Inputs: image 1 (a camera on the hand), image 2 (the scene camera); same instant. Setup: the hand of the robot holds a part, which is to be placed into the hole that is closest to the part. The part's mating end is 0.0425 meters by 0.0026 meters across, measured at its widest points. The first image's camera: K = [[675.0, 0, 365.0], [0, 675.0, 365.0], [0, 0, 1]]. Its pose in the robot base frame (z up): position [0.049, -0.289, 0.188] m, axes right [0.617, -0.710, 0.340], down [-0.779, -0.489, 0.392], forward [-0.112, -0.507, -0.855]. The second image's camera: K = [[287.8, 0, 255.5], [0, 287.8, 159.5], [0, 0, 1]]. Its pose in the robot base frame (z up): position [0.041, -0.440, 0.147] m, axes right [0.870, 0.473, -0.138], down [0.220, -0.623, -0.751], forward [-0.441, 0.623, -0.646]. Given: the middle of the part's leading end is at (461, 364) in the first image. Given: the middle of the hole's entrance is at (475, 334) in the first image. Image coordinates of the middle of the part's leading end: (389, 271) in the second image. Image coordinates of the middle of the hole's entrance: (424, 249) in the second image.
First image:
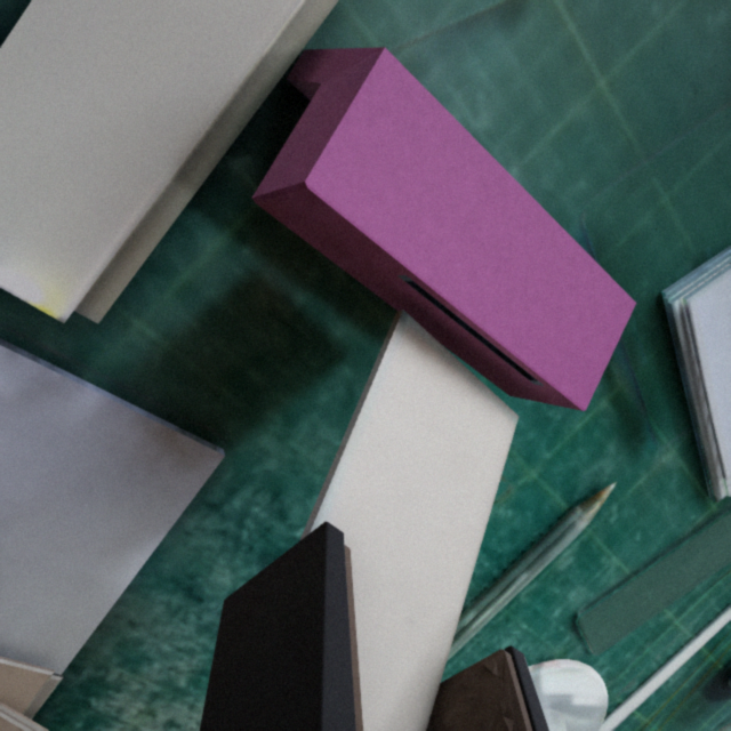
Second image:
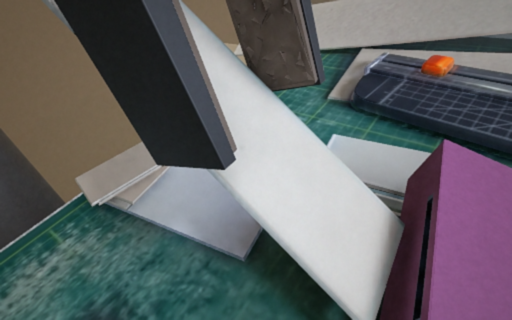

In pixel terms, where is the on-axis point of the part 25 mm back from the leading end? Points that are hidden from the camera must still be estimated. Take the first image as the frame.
(429, 453)
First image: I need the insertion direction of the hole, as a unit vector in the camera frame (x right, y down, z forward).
[0.47, -0.86, 0.17]
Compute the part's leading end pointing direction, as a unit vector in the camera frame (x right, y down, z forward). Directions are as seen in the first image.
[0.35, -0.79, 0.50]
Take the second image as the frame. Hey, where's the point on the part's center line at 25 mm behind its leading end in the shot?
(332, 214)
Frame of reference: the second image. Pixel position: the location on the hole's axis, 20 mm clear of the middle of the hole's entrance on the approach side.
(361, 216)
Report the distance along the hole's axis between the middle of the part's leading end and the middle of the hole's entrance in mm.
4.9 mm
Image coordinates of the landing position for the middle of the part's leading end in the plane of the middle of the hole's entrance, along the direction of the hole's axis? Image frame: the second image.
(404, 280)
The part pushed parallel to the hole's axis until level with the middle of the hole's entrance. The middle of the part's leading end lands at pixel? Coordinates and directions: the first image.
(470, 346)
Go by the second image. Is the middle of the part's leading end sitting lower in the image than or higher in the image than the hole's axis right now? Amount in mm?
lower, 10.9 mm
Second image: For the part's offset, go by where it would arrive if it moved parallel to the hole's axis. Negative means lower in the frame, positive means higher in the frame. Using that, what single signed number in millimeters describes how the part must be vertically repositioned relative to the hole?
+10.9 mm
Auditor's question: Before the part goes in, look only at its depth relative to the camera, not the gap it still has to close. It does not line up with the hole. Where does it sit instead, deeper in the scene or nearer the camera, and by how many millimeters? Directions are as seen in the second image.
Deeper in the scene, 2.9 mm
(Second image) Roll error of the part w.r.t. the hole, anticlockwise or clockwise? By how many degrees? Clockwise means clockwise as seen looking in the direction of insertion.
anticlockwise, 3.0°
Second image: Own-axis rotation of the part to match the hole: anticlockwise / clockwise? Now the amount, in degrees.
clockwise, 3.0°
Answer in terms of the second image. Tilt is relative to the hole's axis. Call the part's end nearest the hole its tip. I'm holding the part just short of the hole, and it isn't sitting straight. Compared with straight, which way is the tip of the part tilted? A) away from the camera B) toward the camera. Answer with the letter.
A
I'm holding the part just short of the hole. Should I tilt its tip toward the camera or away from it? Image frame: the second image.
Toward the camera.
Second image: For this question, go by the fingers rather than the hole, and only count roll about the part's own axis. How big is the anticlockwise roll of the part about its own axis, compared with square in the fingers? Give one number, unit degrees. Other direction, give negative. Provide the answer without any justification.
1.5
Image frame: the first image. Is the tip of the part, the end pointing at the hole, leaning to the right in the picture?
No
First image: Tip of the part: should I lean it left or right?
Right.
